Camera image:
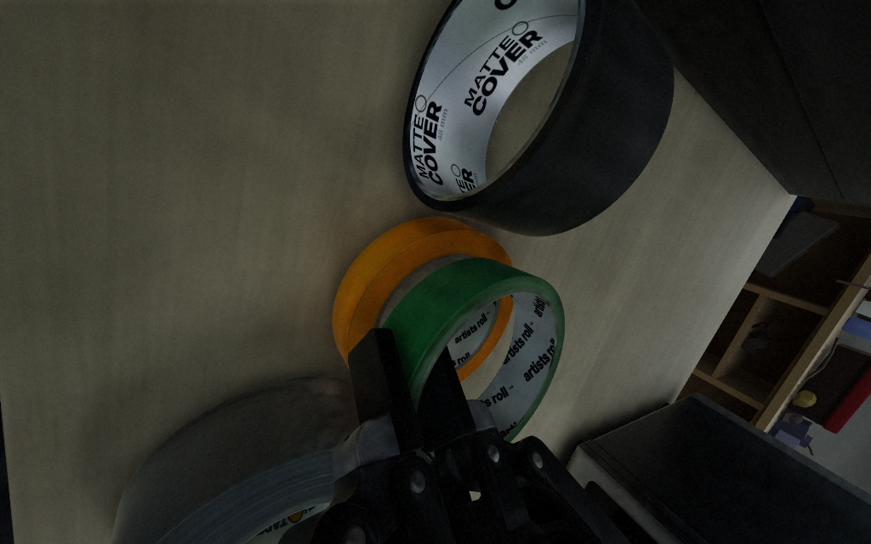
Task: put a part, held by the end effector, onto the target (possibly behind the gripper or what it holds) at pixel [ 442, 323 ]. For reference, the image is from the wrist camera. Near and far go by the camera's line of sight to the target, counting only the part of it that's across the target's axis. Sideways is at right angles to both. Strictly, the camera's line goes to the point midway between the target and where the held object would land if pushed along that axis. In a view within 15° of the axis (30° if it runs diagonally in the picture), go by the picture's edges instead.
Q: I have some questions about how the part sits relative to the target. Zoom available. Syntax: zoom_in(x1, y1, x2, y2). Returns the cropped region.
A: zoom_in(170, 50, 620, 500)
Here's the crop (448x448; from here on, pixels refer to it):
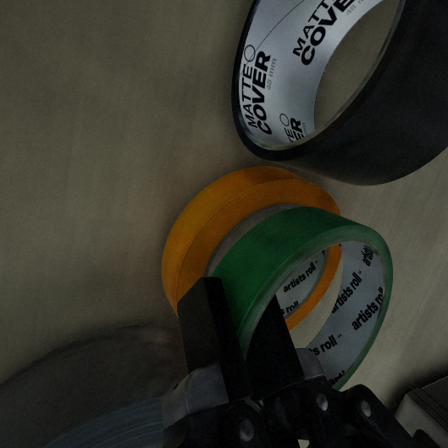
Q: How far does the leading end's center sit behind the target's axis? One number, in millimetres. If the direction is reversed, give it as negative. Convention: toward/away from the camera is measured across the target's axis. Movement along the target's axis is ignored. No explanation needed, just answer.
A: -11.0
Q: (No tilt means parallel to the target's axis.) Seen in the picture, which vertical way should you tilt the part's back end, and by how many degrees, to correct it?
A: Down, 6°
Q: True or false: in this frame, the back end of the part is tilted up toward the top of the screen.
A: True
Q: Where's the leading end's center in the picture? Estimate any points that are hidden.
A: (285, 300)
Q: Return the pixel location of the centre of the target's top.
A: (271, 272)
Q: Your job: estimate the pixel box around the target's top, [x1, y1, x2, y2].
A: [174, 178, 345, 352]
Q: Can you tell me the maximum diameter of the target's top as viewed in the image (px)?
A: 199 px
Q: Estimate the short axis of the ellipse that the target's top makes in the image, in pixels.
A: 138 px
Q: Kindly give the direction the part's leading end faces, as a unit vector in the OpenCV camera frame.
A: [-0.58, -0.31, 0.75]
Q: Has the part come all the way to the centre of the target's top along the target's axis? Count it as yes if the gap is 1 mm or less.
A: no
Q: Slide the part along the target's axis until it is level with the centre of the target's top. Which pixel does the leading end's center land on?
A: (254, 269)
